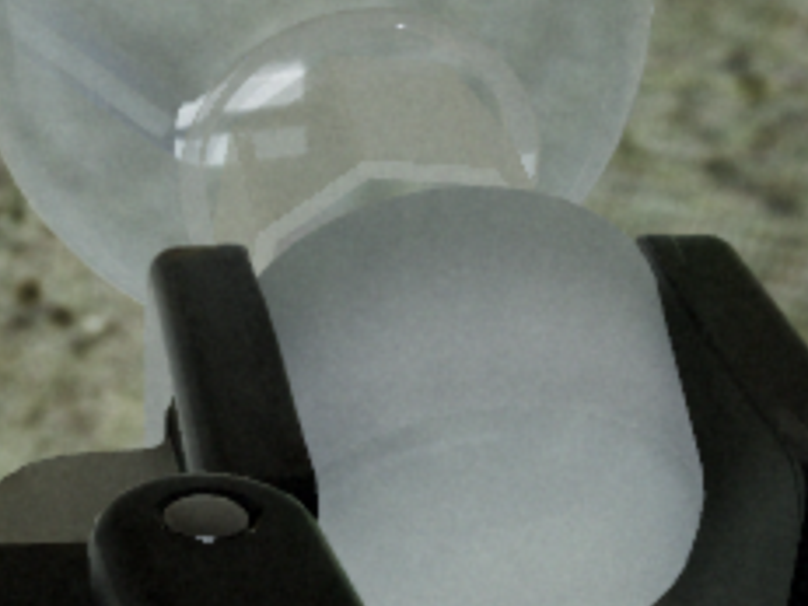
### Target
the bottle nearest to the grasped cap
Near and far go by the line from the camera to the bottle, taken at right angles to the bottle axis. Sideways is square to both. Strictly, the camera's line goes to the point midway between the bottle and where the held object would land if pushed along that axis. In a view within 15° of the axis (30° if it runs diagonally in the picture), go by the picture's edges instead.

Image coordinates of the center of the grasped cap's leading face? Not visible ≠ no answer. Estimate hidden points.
(439, 335)

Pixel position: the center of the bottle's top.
(398, 298)

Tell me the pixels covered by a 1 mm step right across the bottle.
14.2

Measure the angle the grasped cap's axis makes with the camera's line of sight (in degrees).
49°

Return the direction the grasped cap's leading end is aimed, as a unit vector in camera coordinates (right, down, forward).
[0.00, -0.77, 0.64]

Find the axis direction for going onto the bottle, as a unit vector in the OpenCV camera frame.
[0.00, -0.58, 0.82]

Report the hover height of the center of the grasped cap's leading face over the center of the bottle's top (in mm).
10.0 mm

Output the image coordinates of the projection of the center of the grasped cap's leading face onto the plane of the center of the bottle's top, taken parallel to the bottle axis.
(413, 258)

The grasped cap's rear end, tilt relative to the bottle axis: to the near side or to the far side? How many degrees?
Far side, 14°

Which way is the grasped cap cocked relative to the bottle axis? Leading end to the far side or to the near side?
Near side

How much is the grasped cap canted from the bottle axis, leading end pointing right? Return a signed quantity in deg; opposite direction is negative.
5

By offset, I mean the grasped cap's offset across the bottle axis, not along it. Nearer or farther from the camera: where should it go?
farther

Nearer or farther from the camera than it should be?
nearer
